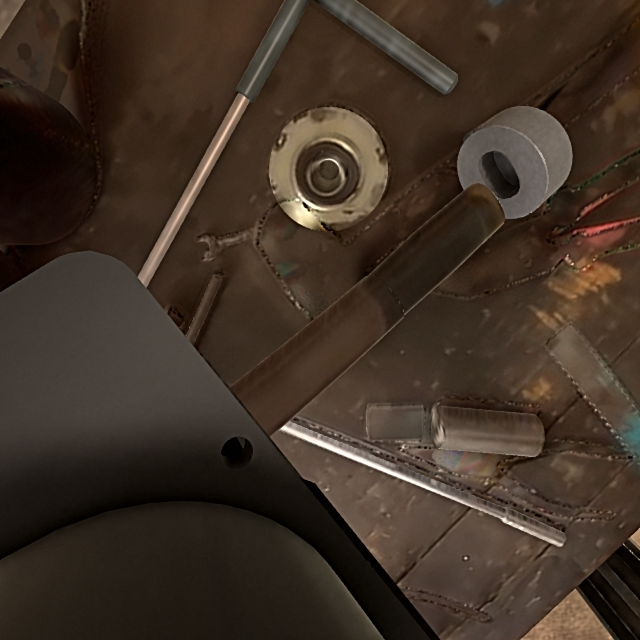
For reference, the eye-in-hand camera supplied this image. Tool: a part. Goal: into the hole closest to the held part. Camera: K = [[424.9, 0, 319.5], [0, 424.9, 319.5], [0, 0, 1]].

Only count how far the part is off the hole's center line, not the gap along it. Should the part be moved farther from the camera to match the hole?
Yes

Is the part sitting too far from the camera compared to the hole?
No

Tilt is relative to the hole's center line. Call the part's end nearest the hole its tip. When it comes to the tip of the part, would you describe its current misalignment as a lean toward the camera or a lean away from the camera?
Toward

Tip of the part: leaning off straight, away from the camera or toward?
Toward

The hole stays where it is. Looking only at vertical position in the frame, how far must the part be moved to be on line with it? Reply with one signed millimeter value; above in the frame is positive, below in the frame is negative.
+6.1 mm
